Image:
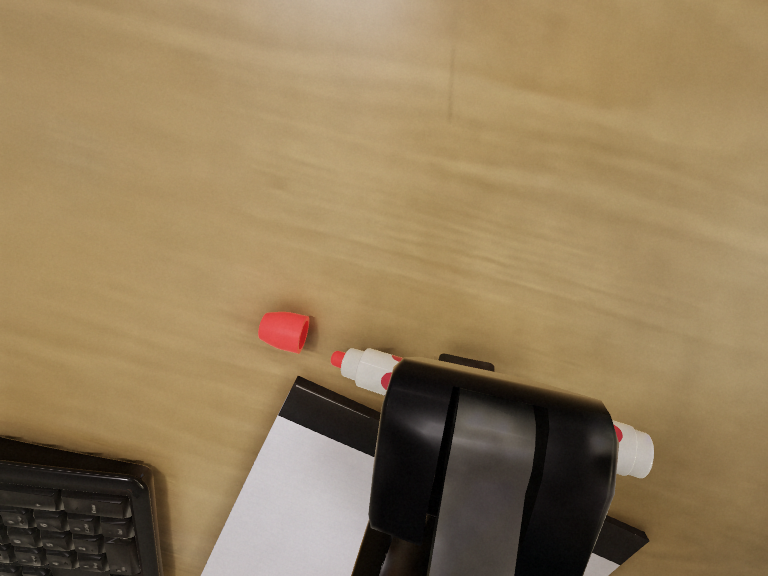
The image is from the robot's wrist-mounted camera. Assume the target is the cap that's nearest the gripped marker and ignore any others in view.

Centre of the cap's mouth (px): [303, 334]
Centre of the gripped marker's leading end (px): [332, 357]
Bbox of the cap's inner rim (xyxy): [298, 320, 308, 349]
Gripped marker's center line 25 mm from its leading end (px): [384, 373]
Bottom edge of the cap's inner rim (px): [299, 349]
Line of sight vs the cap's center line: 79.4 degrees
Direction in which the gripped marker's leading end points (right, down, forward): [-0.92, -0.22, 0.31]
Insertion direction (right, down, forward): [-0.98, -0.22, 0.00]
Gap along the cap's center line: 16 mm
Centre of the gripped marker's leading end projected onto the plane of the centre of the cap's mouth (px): [298, 349]
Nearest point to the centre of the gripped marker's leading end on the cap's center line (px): [337, 342]
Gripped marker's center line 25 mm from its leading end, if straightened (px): [387, 369]
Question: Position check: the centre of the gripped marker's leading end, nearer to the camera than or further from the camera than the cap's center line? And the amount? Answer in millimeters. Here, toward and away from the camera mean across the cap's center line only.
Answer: Hard to tell from this view: probably between 10 mm nearer and 0 mm. A closer look or another angle would help.
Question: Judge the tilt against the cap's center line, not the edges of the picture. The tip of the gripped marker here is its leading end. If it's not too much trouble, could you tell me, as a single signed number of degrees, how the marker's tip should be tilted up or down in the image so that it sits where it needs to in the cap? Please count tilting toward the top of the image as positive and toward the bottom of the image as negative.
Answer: -3.9°
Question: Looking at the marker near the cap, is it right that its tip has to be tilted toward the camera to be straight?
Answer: Yes
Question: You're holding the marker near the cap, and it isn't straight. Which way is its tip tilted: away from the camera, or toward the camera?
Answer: away
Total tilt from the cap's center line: 18.0 degrees
